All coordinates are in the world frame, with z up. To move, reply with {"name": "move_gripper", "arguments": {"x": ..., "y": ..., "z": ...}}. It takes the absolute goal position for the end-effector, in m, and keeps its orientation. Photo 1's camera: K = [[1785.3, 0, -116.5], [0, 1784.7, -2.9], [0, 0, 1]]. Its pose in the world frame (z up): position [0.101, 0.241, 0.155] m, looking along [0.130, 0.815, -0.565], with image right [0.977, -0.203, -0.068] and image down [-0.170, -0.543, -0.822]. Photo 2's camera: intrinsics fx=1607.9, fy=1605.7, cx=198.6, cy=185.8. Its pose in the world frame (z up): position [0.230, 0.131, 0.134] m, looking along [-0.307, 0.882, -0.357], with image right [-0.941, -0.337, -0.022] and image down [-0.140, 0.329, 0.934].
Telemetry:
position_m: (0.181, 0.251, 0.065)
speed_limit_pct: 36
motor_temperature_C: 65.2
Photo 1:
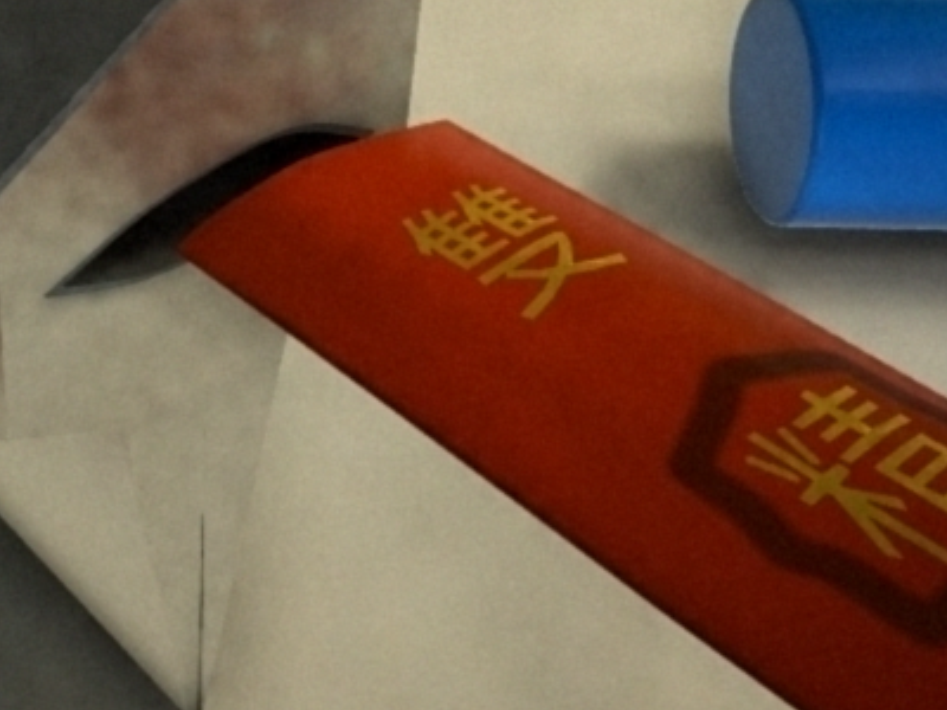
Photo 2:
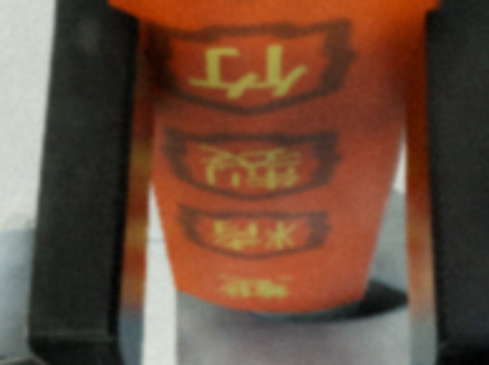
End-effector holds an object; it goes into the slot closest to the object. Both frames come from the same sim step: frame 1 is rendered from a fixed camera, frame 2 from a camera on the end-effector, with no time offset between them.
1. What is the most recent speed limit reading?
36%
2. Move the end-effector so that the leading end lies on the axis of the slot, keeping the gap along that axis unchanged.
{"name": "move_gripper", "arguments": {"x": 0.175, "y": 0.248, "z": 0.064}}
